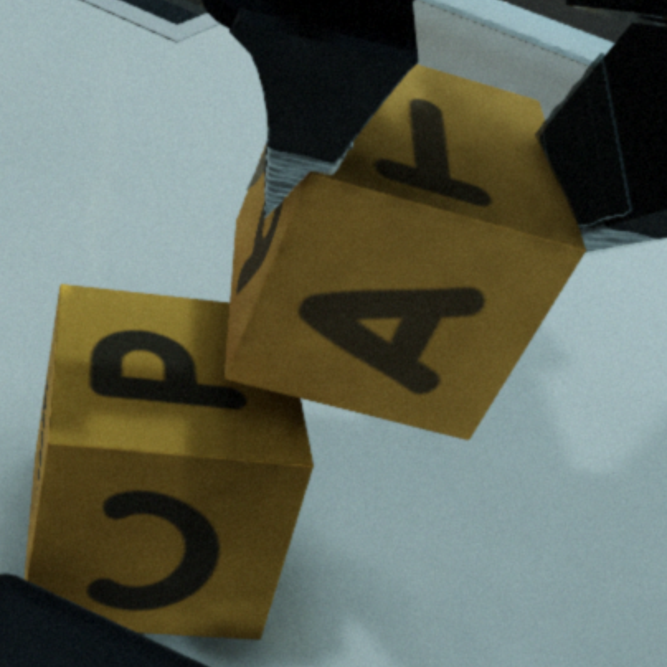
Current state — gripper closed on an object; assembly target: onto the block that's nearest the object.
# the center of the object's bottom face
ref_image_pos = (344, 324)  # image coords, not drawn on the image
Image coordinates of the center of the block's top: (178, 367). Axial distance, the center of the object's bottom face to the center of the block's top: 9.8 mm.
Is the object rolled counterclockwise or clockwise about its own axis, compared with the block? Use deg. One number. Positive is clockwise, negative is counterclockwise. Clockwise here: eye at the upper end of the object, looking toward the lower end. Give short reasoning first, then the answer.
Across its lower end, its midline runs from (229, 294) to (455, 353)
Matched to the block, that would run from (229, 302) to (453, 345)
So it's rolled about 6° clockwise
Answer: 6
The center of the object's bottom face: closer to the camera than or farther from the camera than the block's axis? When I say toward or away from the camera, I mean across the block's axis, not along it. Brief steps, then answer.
Lower end at (344, 324), block at (178, 367)
Gap along the axis ≈ 9.8 mm
Pushed straight on, it lands at (333, 361)
Its miss has a component of 45.2 px farther from the camera
Scale that way ≈ 2.98 px/mm
Offset = 45.2 / 2.98 = 15.2 mm
Answer: farther
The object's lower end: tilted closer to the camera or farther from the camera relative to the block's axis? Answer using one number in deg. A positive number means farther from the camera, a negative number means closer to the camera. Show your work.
If it were straight, the object would be seen about 56° from end-on
It's seen about 52° from end-on
Its upper end leans 56 - 52 = 4° closer to the camera, so its lower end points farther from the camera
Answer: 4
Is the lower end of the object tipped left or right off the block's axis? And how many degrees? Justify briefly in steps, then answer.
Lower end at (344, 324)
30 mm back along its center line: (398, 213)
If it were straight, that would be at (381, 200)
The difference has a component of 19.1 px right
At about 5.23 px/mm, that's 19.1 / 5.23 = 3.7 mm
Its upper end leans asin(3.7 / 30) = 7° that way, so its lower end points left
Answer: left, 7°
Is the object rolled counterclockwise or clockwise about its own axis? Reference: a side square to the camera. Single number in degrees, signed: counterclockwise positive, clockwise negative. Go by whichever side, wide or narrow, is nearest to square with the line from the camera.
18
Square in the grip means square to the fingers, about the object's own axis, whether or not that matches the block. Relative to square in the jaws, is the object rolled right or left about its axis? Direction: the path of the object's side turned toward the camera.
left
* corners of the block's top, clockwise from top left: (59, 282), (284, 306), (316, 466), (46, 443)
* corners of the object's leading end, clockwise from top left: (235, 221), (444, 278), (469, 442), (223, 380)
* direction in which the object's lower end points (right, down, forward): [-0.30, 0.77, 0.57]
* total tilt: 8°
